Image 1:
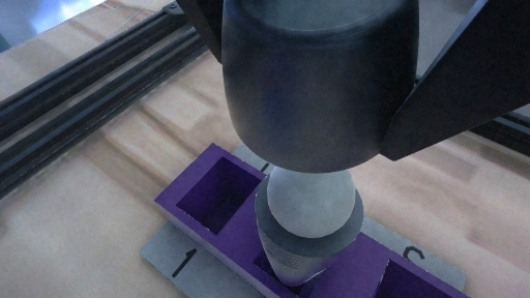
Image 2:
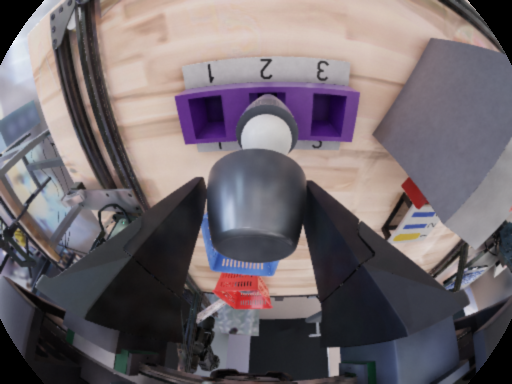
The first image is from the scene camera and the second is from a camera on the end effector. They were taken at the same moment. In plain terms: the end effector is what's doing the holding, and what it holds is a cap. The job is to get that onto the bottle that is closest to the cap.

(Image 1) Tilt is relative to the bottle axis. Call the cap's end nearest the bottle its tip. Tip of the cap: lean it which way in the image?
Left

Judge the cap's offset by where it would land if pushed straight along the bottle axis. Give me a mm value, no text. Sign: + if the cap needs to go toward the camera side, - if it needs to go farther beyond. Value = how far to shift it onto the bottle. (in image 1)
1

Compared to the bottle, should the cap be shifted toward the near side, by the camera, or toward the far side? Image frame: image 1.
Toward the near side, 1 mm.

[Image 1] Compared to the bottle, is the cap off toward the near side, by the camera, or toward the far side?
Toward the far side, 1 mm.

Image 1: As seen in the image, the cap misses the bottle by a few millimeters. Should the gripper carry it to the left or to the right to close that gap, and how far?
To the right, 4 mm

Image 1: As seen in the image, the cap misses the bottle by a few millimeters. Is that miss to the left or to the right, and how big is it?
To the left, 4 mm

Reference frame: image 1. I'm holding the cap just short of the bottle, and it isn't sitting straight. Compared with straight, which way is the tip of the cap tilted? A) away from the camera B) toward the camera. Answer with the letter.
A
